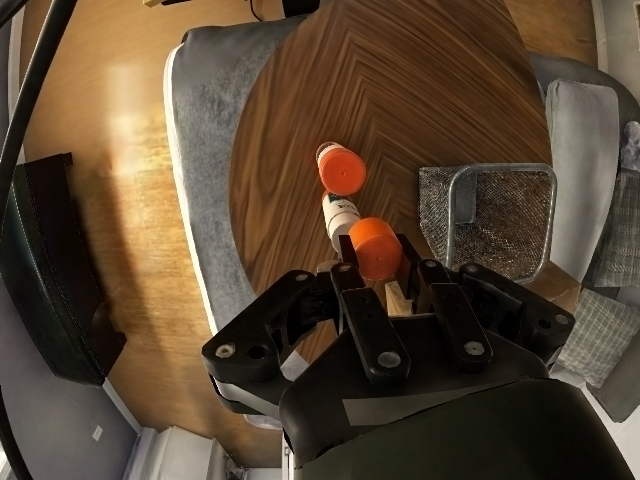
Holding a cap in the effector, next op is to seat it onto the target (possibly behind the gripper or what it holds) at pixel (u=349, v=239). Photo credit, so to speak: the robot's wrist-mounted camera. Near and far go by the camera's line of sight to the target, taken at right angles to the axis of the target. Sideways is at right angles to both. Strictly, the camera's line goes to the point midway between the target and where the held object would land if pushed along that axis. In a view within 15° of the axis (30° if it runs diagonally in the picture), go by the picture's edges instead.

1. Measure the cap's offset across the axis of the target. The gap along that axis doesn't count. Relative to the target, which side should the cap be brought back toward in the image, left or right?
Left
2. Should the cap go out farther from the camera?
Yes
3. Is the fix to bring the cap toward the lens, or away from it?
Away from the lens, 3.2 mm.
